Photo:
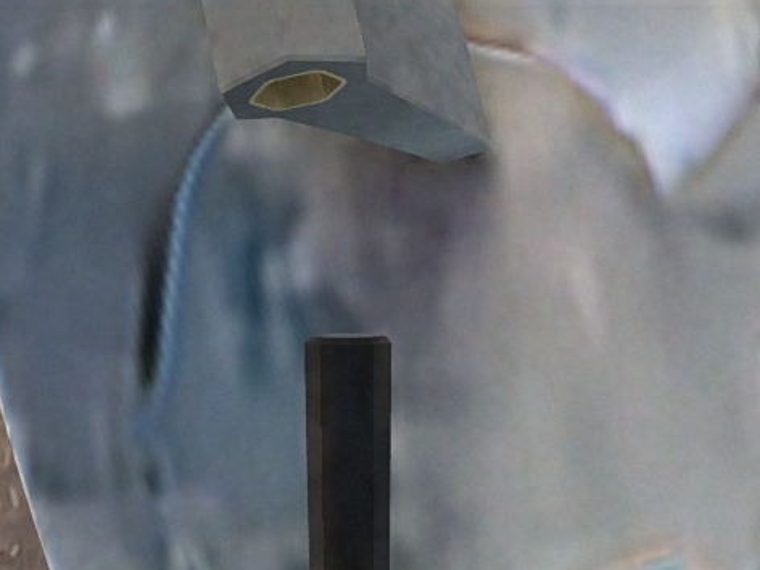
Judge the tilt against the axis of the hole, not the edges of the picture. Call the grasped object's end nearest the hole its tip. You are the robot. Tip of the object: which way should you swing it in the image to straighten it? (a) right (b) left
b

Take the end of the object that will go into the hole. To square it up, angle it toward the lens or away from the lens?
Away from the lens

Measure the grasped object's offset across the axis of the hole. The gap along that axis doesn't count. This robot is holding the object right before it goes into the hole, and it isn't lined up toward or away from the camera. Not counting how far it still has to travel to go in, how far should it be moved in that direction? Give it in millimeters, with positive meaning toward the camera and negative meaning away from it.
-5.0 mm

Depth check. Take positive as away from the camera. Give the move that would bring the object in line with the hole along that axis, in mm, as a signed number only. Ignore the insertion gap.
+5.0
